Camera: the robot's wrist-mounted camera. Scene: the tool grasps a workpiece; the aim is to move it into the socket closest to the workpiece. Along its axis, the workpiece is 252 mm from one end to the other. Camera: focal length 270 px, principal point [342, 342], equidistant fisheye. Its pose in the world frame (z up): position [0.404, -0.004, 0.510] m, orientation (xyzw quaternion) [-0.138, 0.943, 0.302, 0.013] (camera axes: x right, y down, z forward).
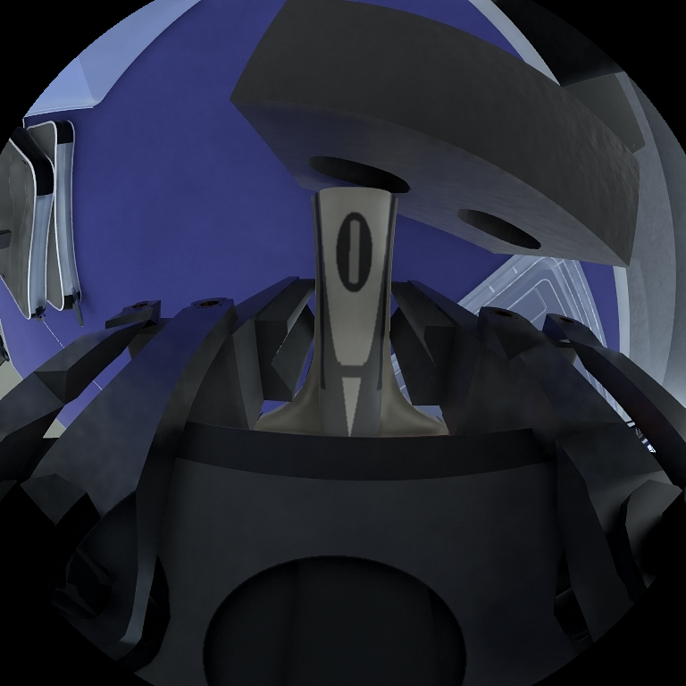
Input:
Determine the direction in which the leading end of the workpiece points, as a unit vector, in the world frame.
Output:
[0.26, -0.86, -0.44]
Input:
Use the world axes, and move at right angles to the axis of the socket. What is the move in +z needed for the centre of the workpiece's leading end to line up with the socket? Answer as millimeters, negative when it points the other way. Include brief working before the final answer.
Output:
Move right ≈ -1.2 mm, along [-1.00, 0.02, -0.05]
Move away from the camera ≈ -13.2 mm, along [0.05, 0.29, -0.96]
z: -1.2 × -0.05 + -13.2 × -0.96 = 12.7 mm
=> 12.7
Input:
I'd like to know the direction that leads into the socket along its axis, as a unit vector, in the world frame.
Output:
[0.00, -0.96, -0.29]
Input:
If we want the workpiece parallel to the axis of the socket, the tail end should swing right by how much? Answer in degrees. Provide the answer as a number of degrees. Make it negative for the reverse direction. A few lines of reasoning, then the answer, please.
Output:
Leading end at [354, 197]
50 mm back along its center line: [352, 317]
If it were straight, that would be at [322, 310]
The difference has a component of 29.9 px right
At about 2.42 px/mm, that's 29.9 / 2.42 = 12.4 mm
Its tail end leans asin(12.4 / 50) = 14° that way, so its leading end points left
=> -14
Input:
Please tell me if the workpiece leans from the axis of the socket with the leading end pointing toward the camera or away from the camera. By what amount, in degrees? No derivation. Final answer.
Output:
away, 11°
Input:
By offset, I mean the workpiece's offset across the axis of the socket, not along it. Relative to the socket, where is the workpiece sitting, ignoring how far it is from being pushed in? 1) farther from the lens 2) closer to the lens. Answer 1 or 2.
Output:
1
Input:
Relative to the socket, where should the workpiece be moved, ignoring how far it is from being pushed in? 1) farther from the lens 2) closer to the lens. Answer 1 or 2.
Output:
2
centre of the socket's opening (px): [358, 175]
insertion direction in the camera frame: [0.27, -0.91, -0.31]
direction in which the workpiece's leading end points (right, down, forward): [0.02, -0.99, -0.15]
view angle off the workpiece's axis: 68°
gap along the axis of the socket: 6.1 mm
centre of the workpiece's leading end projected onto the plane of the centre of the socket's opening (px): [358, 184]
